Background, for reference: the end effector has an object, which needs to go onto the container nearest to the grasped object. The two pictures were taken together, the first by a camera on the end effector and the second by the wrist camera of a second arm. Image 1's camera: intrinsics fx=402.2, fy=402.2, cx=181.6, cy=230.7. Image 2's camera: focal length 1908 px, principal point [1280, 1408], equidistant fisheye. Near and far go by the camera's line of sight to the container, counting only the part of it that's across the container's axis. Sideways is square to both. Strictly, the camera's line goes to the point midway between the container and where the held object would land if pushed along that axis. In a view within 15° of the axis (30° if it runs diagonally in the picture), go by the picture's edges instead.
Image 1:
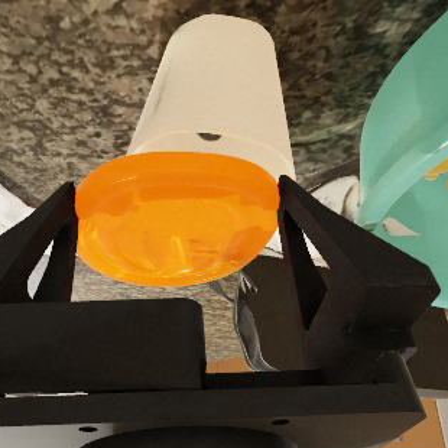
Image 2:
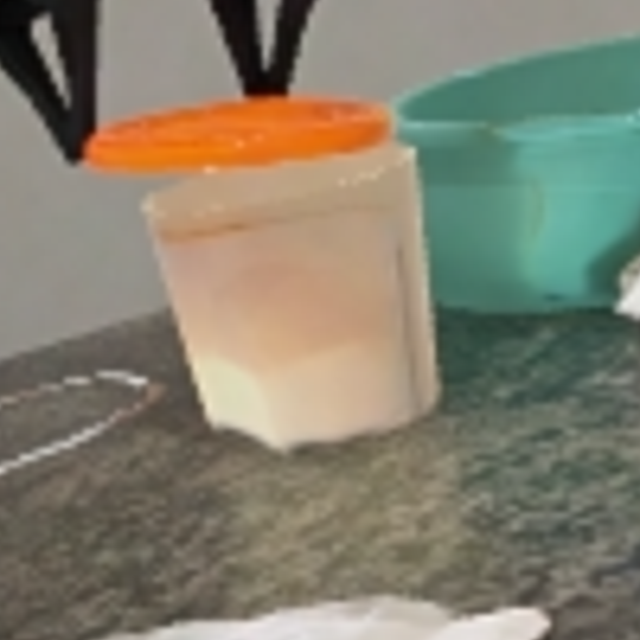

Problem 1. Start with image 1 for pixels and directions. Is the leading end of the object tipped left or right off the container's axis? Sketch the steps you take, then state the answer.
Leading end at [170, 229]
10 mm back along its center line: [170, 246]
If it were straight, that would be at [168, 246]
The difference has a component of 2.5 px right
At about 1.97 px/mm, that's 2.5 / 1.97 = 1.3 mm
Its back end leans asin(1.3 / 10) = 7° that way, so its leading end points left
=> left

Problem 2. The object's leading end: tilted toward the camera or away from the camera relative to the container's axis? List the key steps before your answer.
Leading end at [170, 229]
10 mm back along its center line: [170, 246]
If it were straight, that would be at [168, 246]
The difference has a component of 0.7 px away from the camera
At about 0.93 px/mm, that's 0.7 / 0.93 = 0.8 mm
Its back end leans asin(0.8 / 10) = 5° that way, so its leading end points toward the camera
=> toward

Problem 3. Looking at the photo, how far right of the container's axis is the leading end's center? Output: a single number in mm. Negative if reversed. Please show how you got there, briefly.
Leading end at [170, 229], container at [197, 210]
Gap along the axis ≈ 15.8 mm
Pushed straight on, it lands at [173, 204]
Its miss has a component of 24.2 px left
Scale that way ≈ 1.84 px/mm
Offset = 24.2 / 1.84 = 13.2 mm
=> -13.2

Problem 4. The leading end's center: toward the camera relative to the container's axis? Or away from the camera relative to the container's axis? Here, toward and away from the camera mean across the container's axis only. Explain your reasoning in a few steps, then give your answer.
Image 1: leading end at [170, 229], container at [197, 210]
Image 2: leading end at [236, 145], container at [277, 175]
Let g be the gap along the axis, d the offset away from image 1's camera, and s the offset to the right in image 1
s ≈ -13.1 mm
In image 1 it looks 11.0 mm out along the axis: 0.83 g + 0.55 d + 0.02 s = 11.0
In image 2 it looks 14.9 mm out along the axis: 0.99 g - 0.13 d + 0.09 s = 14.9
Solving: g = 15.8 mm, d = -3.4 mm
=> toward
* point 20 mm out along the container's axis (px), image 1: [194, 242]
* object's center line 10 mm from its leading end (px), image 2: [236, 119]
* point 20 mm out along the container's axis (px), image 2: [269, 124]
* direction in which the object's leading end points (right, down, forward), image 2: [-0.18, 0.70, 0.69]
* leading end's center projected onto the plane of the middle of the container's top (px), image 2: [242, 186]

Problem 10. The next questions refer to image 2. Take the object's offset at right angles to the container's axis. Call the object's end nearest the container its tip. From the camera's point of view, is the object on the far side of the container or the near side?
The near side

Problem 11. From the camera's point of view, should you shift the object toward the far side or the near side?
The far side

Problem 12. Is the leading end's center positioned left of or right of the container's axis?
left

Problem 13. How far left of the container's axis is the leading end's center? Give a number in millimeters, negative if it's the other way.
12.8
